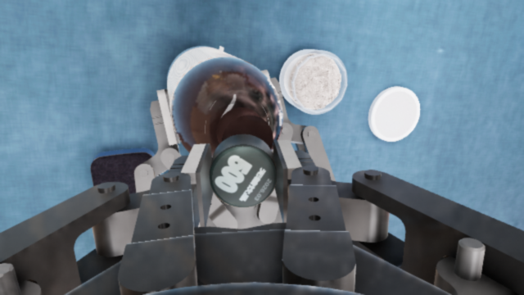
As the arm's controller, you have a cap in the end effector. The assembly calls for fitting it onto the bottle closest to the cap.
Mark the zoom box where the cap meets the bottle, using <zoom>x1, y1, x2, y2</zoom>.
<zoom>150, 100, 280, 230</zoom>
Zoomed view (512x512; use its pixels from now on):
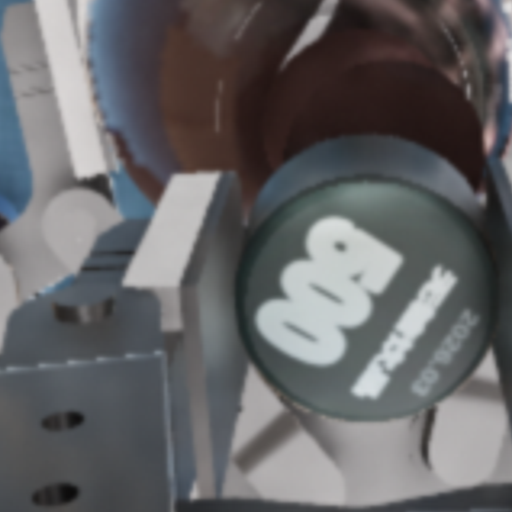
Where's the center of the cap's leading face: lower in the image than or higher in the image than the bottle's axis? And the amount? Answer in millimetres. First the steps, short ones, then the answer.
Leading end at (367, 251), bottle at (386, 161)
Gap along the axis ≈ 5.1 mm
Pushed straight on, it lands at (358, 236)
Its miss has a component of 73.1 px toward the bottom of the picture
Scale that way ≈ 8.16 px/mm
Offset = 73.1 / 8.16 = 9.0 mm
So: lower, 9.0 mm
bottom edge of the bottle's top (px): (387, 259)
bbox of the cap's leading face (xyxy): [243, 134, 489, 362]
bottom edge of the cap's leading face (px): (369, 363)
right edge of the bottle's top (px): (486, 153)
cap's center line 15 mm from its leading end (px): (367, 304)
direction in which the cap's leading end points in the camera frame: [-0.05, -0.32, 0.94]
